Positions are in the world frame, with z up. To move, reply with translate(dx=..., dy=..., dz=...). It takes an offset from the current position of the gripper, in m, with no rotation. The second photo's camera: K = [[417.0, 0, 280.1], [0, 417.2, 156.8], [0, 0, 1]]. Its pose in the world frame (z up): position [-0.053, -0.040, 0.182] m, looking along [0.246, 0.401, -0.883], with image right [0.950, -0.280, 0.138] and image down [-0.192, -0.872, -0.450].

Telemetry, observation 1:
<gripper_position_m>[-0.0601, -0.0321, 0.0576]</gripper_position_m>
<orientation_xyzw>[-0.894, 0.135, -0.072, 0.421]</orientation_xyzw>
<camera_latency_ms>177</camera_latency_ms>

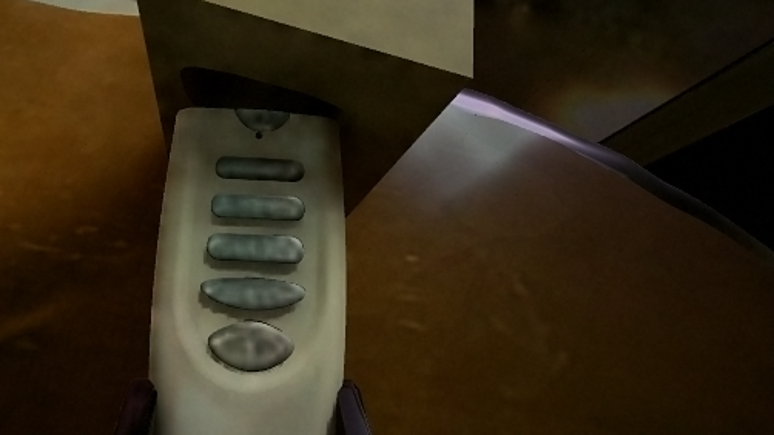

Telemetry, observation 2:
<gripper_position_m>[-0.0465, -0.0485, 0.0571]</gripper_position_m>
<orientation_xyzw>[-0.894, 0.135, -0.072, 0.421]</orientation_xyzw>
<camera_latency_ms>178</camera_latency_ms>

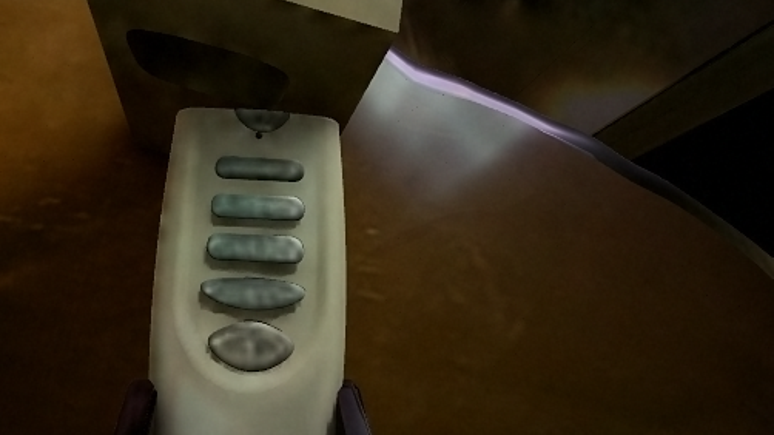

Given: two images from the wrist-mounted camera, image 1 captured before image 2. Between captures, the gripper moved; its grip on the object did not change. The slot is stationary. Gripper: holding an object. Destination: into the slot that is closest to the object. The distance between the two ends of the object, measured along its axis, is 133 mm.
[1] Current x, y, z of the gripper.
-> [-0.0465, -0.0485, 0.0571]
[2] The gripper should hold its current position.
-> translate(dx=0.0000, dy=0.0000, dz=0.0000)
